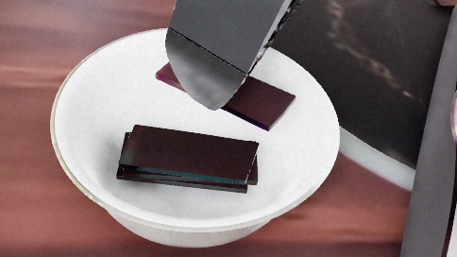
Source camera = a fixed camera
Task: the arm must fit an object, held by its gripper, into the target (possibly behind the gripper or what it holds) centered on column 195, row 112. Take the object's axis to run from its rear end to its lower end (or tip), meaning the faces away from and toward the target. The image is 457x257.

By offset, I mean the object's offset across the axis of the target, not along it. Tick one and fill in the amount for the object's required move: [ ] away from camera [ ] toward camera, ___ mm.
Toward camera, 12 mm
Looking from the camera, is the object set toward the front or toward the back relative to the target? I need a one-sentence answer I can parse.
It is set toward the back.
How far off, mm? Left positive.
-10 mm
